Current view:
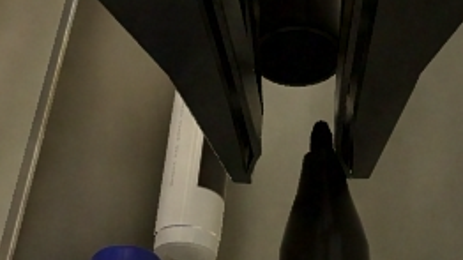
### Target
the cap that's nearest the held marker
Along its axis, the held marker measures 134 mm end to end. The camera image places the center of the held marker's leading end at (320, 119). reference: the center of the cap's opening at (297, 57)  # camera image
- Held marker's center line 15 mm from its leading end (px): (323, 197)
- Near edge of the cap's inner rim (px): (296, 29)
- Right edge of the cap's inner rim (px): (338, 57)
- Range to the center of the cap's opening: 12.9 cm
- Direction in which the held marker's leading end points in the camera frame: [-0.03, -0.91, 0.42]
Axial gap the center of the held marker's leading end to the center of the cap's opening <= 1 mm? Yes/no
No
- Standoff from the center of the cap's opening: 11.9 mm
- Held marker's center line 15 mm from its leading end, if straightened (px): (322, 192)
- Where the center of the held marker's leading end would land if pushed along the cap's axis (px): (320, 68)
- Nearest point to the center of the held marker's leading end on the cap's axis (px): (297, 109)
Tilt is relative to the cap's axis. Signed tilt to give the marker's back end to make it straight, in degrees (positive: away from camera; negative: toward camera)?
-7°
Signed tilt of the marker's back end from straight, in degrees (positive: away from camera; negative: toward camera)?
+7°
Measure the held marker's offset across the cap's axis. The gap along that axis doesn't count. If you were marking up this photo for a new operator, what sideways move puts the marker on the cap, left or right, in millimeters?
Left, 4.3 mm
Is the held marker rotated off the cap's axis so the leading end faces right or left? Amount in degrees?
Left, 1°
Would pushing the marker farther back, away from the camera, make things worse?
Yes
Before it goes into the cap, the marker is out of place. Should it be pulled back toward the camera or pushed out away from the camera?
Pulled back
